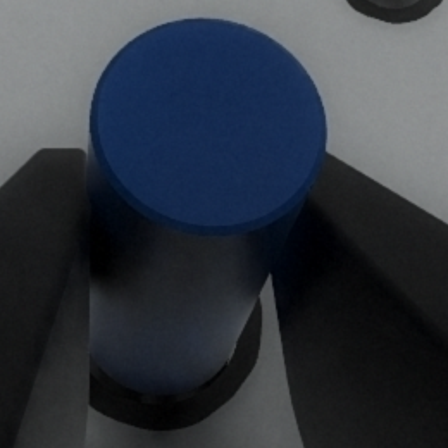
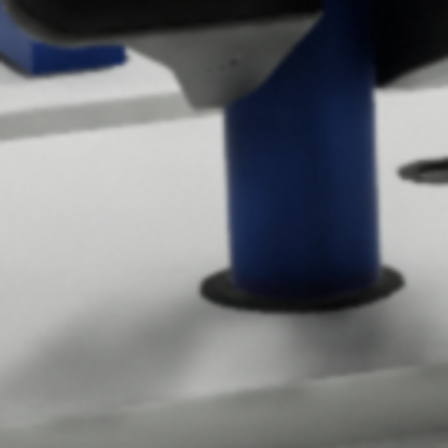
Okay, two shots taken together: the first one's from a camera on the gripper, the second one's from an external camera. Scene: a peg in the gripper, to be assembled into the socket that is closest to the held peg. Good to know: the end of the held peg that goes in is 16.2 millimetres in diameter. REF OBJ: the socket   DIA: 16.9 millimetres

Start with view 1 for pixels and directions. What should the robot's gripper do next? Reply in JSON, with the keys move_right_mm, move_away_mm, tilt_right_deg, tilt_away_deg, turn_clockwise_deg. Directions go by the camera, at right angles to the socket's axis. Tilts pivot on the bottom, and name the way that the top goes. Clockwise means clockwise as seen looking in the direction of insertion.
{"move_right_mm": -0.4, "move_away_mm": -0.4, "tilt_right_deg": 0, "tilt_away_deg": 0, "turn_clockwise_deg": 0}
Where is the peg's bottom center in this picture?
[158, 314]
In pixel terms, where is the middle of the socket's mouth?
[154, 317]
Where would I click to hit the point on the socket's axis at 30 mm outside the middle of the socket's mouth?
[177, 217]
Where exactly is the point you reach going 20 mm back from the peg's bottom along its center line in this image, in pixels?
[173, 253]
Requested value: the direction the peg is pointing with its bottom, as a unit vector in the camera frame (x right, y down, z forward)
[0.00, 0.49, 0.87]
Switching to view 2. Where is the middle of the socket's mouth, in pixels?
[302, 284]
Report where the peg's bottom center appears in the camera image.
[306, 282]
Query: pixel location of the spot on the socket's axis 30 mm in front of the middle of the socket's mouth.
[289, 12]
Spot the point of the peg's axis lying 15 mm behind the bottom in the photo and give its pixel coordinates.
[300, 147]
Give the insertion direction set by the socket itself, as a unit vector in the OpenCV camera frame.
[0.03, 0.96, 0.28]
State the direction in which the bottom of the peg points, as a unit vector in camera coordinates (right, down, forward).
[0.03, 0.96, 0.28]
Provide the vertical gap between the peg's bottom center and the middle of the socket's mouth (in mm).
0
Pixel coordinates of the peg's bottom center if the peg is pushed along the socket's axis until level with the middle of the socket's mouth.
[306, 283]
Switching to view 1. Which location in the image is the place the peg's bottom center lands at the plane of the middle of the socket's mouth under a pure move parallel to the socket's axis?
[158, 314]
